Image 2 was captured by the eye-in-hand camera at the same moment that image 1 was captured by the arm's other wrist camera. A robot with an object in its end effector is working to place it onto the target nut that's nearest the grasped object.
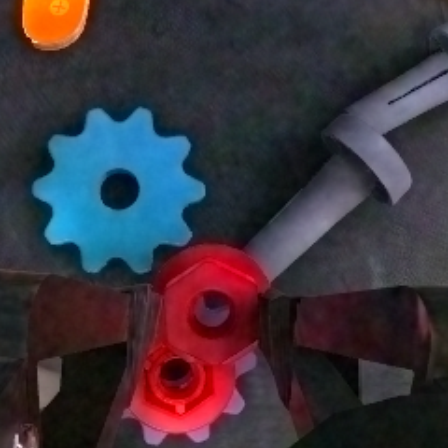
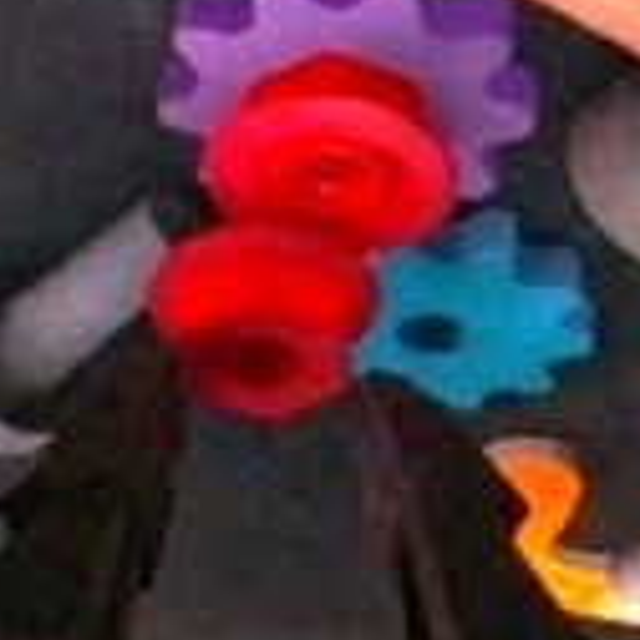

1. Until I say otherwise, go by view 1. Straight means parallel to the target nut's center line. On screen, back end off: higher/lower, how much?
Lower, 5°

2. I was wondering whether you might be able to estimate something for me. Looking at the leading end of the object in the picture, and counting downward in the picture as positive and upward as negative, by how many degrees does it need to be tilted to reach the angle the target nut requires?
+5°

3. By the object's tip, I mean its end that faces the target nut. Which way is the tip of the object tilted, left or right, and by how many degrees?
Right, 6 degrees

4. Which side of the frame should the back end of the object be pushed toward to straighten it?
Right

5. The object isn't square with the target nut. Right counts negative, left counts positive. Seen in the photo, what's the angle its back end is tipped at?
6°

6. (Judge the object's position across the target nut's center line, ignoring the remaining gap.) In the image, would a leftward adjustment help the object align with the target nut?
Yes

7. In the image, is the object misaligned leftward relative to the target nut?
No

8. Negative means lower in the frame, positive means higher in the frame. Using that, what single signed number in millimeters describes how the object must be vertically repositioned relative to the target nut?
-21.7 mm

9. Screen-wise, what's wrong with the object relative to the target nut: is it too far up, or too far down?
It's too far up on the screen.
